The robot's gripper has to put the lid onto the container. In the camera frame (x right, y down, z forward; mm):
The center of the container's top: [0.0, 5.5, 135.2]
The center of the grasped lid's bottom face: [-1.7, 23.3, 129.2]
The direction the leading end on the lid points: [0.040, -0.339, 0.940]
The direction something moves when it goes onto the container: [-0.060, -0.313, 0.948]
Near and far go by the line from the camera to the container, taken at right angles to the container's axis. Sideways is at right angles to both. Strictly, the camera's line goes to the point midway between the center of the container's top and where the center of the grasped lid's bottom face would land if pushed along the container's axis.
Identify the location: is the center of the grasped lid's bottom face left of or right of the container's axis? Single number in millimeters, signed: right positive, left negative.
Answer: -4.1

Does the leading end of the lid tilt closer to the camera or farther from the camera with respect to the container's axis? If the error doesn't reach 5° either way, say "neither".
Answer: neither

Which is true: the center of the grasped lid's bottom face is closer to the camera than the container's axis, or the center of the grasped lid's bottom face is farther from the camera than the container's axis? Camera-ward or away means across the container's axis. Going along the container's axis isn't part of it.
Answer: Farther
